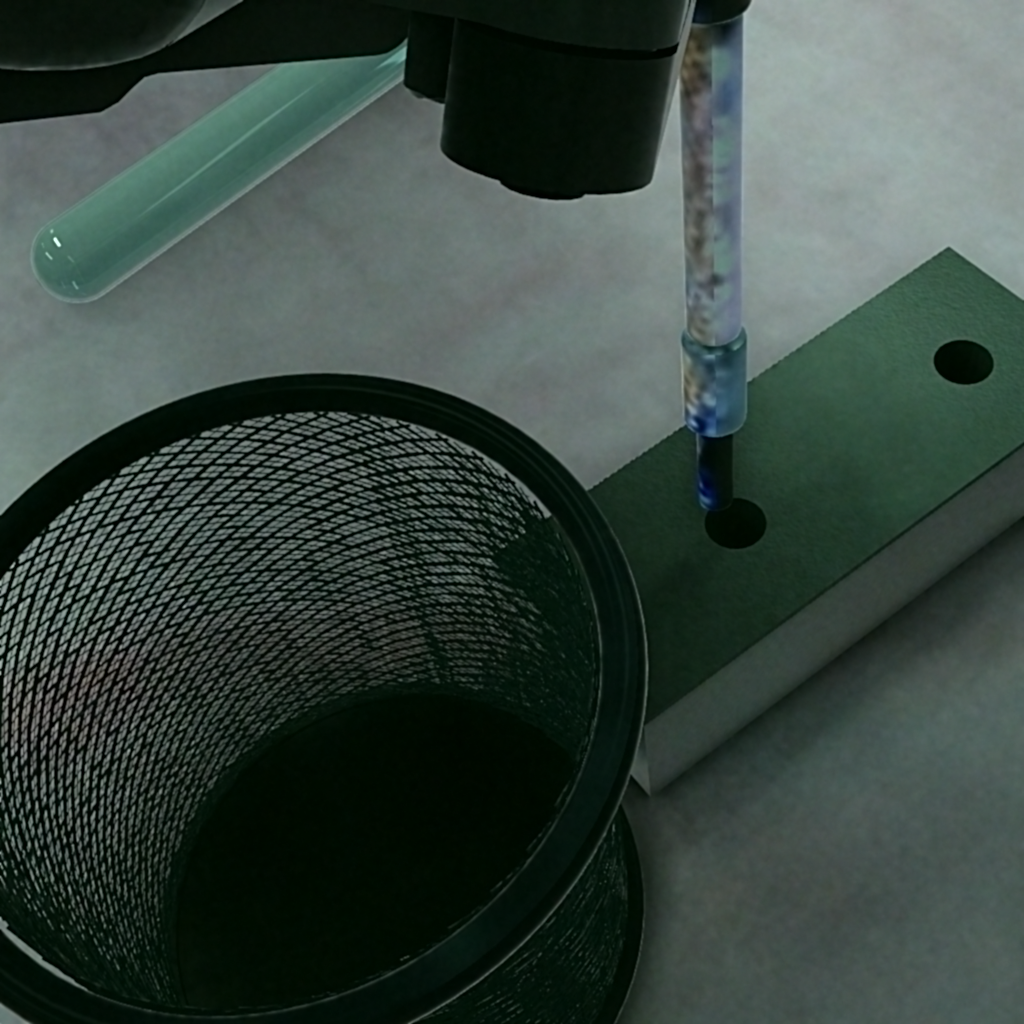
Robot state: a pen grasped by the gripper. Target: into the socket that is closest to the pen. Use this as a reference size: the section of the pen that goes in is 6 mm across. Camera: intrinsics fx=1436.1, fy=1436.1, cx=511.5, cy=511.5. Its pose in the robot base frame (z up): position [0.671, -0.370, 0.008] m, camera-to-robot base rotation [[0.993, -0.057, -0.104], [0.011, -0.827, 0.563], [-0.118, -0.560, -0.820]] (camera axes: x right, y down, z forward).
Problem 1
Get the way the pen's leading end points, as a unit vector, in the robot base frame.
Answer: [-0.01, -0.18, -0.98]
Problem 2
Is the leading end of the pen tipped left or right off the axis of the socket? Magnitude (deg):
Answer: 0 degrees
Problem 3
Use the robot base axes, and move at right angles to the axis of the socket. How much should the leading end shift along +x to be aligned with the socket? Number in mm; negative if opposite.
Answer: 3.4
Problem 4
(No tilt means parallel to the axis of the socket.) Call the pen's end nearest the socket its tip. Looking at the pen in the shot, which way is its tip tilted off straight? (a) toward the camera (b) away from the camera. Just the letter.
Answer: a
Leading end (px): (715, 501)
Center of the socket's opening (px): (735, 523)
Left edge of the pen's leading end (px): (698, 501)
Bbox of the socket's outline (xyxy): [704, 497, 766, 549]
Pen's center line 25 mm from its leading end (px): (714, 392)
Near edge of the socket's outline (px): (735, 549)
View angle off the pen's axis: 45 degrees
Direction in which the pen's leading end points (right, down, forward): [0.11, 0.70, 0.71]
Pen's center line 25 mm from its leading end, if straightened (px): (715, 412)
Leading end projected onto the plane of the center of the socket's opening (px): (715, 525)
